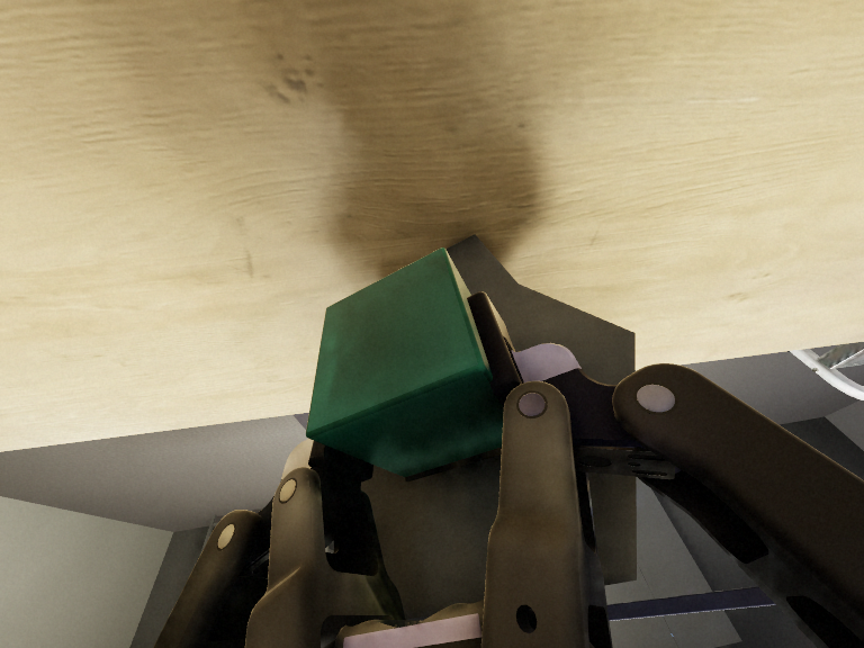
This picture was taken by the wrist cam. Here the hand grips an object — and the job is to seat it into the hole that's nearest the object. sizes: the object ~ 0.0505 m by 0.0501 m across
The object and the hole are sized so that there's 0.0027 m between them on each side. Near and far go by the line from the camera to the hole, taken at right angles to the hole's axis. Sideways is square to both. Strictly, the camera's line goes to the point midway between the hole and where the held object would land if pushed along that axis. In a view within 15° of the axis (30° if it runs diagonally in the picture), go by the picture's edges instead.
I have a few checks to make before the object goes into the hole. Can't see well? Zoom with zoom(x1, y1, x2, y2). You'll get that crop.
zoom(320, 240, 640, 560)
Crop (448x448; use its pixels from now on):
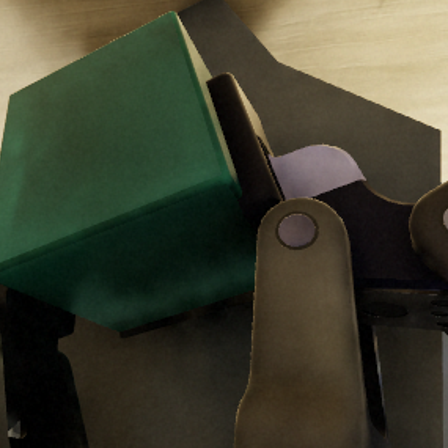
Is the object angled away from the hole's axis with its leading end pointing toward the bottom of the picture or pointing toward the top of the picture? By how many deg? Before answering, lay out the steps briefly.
Leading end at [184, 220]
50 mm back along its center line: [89, 125]
If it were straight, that would be at [89, 127]
The difference has a component of 1.0 px toward the top of the picture
At about 4.78 px/mm, that's 1.0 / 4.78 = 0.2 mm
Its tail end leans asin(0.2 / 50) = 0° that way
Answer: 0 deg
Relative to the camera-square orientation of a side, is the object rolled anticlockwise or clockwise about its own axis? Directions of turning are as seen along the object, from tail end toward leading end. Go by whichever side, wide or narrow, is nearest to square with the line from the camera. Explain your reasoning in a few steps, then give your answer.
Across its leading end, its midline runs from [112, 247] to [264, 189]
Square to the camera, that would run from [124, 283] to [241, 159]
So it's rolled about 29° clockwise
Answer: clockwise
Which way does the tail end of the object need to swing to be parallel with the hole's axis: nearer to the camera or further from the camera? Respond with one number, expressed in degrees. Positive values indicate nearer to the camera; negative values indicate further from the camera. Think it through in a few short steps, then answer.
If it were straight, the object would be seen about 33° from end-on
It's seen about 34° from end-on
Its tail end leans 34 - 33 = 1° further from the camera, so its leading end points nearer to the camera
Answer: 1
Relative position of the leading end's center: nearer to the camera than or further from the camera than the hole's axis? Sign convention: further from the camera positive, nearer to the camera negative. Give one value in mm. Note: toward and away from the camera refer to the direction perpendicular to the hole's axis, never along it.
-4.3
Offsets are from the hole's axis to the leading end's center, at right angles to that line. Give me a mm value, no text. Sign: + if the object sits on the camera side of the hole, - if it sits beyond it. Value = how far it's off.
4.3
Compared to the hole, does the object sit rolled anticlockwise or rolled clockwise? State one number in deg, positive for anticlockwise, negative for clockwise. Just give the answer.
1
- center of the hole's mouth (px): [188, 222]
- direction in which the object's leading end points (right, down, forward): [0.45, 0.57, 0.69]
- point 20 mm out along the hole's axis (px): [160, 195]
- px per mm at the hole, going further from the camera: 2.7
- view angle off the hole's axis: 32 deg
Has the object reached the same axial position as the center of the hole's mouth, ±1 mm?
no
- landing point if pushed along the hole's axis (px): [196, 231]
